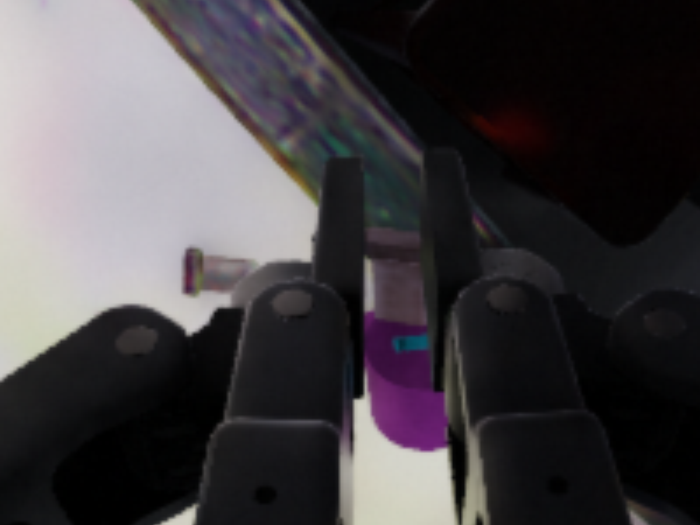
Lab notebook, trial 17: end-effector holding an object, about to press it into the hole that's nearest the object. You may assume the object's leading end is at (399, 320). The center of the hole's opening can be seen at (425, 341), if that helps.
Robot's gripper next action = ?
Swing the object's tail end 11.4° to the near side, pivoting on its leading end. Turn it 23.8° counterclockwise, as seen from its tail end. Shift the object 4.9 mm right and 0.7 mm to the far side. Then guide it straight in.
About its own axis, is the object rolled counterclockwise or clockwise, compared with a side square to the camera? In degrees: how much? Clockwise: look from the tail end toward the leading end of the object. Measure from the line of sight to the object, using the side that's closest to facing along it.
17.9° clockwise
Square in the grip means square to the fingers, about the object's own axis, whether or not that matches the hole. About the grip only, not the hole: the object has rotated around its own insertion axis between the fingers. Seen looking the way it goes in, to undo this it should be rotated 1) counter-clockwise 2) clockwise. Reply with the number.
1
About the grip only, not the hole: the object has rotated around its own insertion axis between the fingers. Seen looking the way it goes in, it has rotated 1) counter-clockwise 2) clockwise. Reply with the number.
2
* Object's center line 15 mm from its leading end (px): (398, 256)
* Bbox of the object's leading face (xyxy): [373, 313, 426, 327]
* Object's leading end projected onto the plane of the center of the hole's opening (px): (401, 345)
